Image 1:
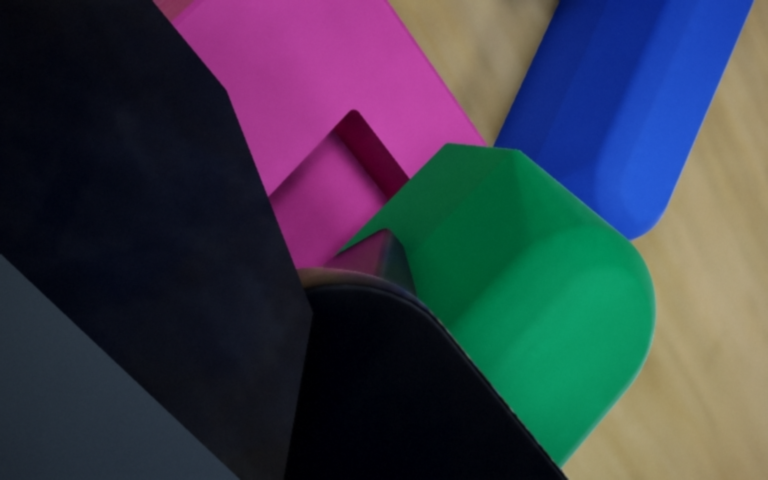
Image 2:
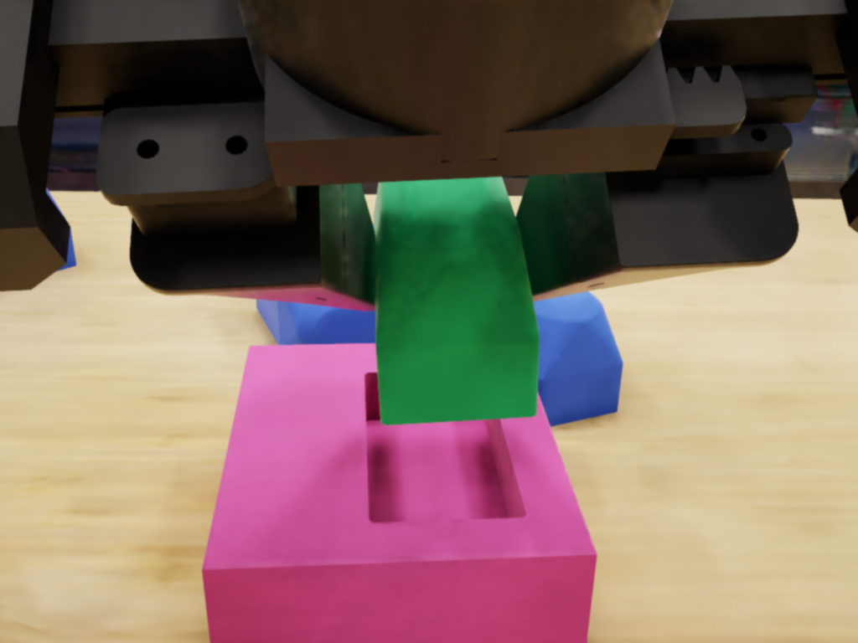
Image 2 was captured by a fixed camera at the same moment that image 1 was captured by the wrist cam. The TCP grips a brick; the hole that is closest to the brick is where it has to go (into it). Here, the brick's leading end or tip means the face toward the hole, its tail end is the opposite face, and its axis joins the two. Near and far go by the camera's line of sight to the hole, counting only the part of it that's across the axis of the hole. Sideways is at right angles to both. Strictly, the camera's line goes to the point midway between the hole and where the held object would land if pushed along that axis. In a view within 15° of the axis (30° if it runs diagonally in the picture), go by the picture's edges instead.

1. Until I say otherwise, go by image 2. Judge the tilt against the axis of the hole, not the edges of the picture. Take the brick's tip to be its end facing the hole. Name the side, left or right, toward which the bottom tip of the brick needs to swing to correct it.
left
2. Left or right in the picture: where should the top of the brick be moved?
Right
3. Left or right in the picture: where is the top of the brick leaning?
Left
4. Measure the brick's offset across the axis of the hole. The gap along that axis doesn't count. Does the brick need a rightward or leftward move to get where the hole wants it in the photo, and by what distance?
Leftward, 2.2 mm
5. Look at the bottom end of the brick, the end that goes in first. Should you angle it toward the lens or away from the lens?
toward
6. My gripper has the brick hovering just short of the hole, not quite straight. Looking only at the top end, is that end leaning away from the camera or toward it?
Toward the camera.
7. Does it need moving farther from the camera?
Yes.
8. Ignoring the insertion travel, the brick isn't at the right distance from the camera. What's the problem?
It's too close to the camera.
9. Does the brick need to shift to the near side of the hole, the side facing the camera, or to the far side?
far
